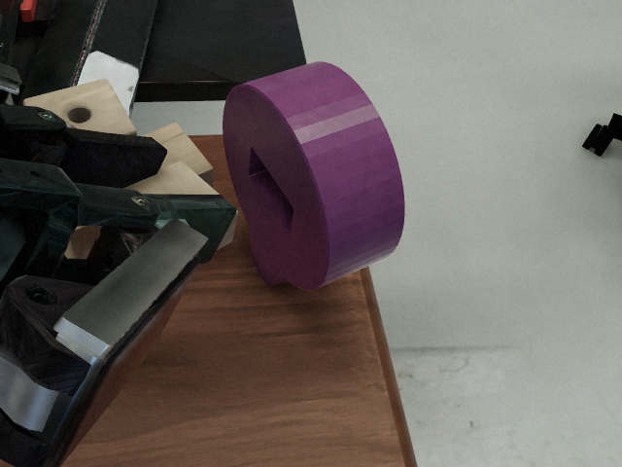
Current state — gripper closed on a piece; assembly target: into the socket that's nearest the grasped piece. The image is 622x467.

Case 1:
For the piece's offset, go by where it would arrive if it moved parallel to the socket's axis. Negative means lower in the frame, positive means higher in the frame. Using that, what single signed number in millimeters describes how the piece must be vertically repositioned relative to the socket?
-4.5 mm
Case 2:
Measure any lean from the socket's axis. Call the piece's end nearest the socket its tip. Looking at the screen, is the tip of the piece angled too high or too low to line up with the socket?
Too high
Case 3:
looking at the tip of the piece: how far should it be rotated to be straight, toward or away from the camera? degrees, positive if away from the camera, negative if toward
-16.8°
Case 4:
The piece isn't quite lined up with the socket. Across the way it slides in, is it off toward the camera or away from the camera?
toward
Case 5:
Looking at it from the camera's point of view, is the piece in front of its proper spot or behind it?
front
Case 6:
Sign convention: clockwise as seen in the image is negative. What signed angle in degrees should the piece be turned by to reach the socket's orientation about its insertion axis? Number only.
-3.9
